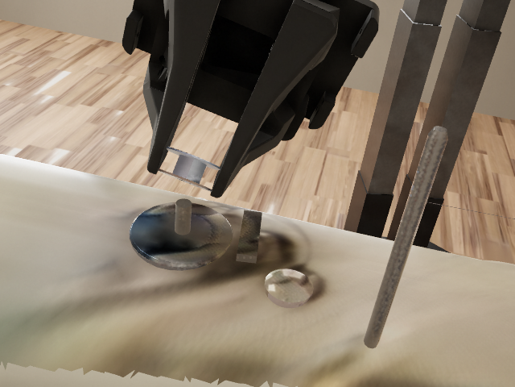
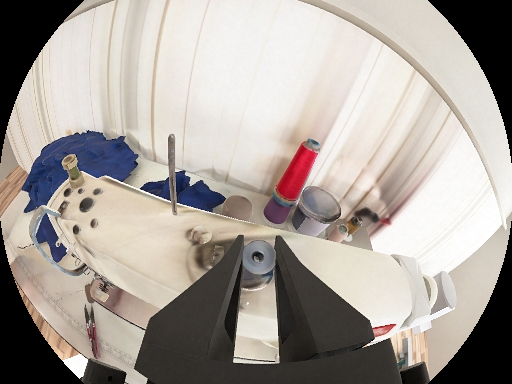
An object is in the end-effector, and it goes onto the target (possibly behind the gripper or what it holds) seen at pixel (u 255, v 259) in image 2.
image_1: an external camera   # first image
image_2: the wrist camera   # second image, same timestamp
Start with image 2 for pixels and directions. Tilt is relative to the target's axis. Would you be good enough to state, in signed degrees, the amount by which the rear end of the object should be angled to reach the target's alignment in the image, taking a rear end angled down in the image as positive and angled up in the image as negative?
-35°
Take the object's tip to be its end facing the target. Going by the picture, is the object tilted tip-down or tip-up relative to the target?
tip-up
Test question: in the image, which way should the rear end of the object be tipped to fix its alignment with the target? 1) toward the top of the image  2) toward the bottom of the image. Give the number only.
1
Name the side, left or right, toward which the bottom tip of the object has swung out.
right
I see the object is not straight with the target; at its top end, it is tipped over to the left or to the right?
It is tipped to the left.
